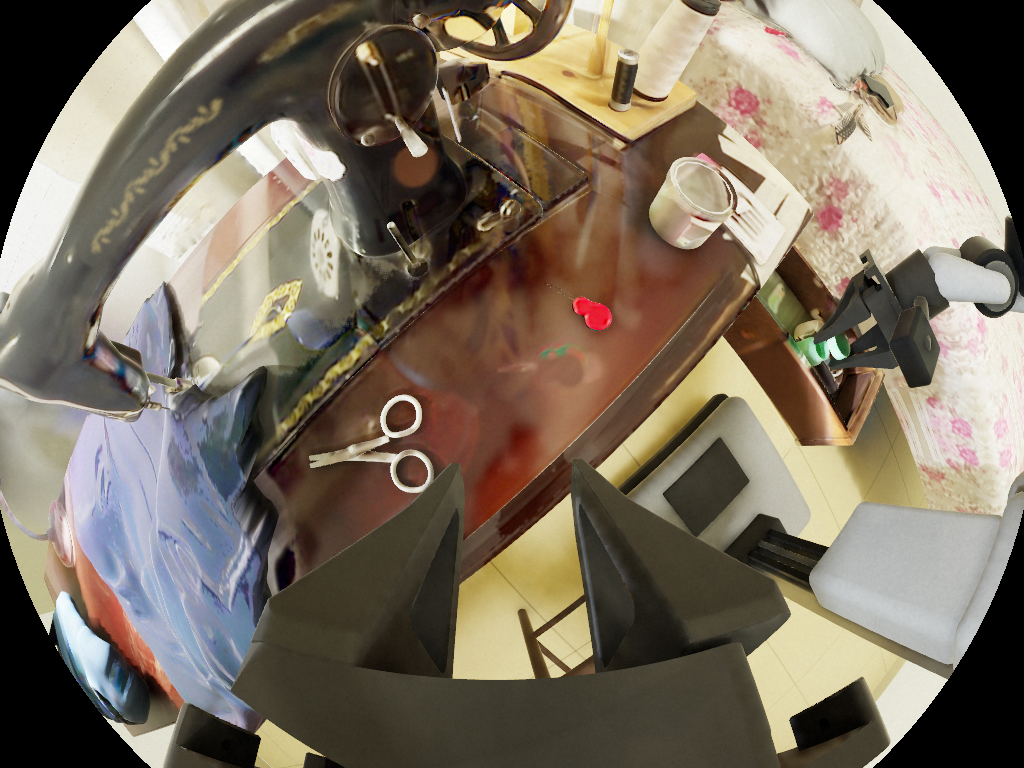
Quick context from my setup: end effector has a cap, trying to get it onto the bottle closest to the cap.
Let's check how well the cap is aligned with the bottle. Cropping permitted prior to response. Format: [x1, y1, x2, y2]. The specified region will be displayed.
[790, 300, 890, 400]
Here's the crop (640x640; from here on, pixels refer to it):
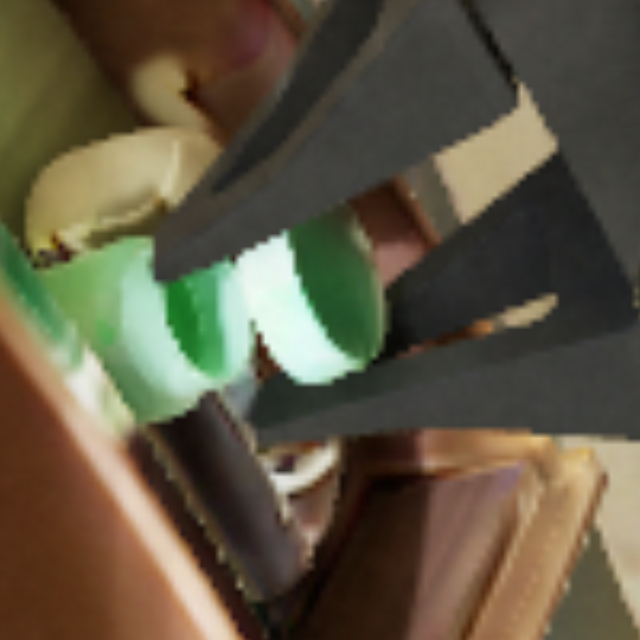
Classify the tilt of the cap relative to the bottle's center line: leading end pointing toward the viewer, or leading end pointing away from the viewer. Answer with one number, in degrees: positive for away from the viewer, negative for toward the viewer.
-8.2
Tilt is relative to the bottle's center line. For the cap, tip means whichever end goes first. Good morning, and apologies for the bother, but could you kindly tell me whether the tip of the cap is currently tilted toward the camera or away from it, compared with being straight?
Toward
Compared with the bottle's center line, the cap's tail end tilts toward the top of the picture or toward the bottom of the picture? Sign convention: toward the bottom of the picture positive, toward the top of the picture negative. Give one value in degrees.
-4.8
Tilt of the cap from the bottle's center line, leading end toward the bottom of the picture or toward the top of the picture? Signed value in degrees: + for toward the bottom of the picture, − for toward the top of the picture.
4.8
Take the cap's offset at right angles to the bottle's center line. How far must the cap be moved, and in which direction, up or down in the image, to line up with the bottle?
1.5 mm up
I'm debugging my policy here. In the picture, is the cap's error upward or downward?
Downward
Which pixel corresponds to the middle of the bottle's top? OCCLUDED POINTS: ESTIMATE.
(208,308)
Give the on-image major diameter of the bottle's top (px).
158 px
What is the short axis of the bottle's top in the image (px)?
89 px
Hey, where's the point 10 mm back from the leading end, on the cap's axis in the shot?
(334,271)
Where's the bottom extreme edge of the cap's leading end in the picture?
(319,384)
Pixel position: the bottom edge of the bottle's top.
(229,385)
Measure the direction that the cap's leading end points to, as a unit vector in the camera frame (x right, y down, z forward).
[-0.11, 0.25, 0.96]
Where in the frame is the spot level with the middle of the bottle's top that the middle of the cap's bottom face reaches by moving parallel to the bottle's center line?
(213,317)
